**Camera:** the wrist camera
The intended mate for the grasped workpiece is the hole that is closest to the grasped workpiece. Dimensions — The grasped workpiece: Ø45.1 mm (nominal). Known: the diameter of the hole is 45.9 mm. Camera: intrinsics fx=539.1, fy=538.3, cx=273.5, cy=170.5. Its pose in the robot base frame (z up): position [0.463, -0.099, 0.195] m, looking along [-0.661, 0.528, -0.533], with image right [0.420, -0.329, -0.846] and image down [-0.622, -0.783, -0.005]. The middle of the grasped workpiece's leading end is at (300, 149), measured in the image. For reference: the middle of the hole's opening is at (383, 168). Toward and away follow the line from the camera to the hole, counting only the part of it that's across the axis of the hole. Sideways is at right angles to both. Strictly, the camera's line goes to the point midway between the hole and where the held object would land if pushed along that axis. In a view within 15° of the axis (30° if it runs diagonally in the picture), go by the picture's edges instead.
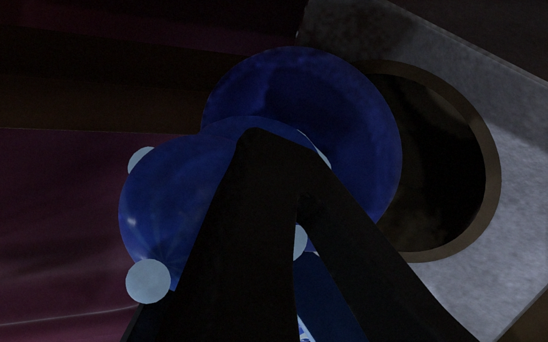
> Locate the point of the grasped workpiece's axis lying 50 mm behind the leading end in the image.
(160, 265)

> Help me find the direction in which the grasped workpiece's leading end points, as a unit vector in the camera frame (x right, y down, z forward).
[0.44, -0.37, 0.82]

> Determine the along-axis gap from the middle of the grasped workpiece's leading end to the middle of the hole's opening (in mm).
15 mm

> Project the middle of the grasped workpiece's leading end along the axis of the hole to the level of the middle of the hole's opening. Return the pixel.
(332, 124)

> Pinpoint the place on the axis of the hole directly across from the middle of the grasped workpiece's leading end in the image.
(356, 198)

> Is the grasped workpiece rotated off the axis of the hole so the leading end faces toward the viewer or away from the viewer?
Away

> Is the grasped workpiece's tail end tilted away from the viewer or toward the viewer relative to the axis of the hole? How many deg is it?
Toward, 8°

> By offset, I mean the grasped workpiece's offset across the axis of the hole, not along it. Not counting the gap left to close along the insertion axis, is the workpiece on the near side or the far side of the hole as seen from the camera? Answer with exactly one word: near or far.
far

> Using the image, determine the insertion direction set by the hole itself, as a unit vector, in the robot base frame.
[0.00, 0.54, -0.84]

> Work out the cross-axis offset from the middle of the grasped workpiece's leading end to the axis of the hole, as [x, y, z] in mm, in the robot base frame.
[0.1, -13.6, -8.8]

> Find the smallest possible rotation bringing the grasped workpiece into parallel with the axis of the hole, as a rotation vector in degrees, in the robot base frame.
[-3, -6, -4]
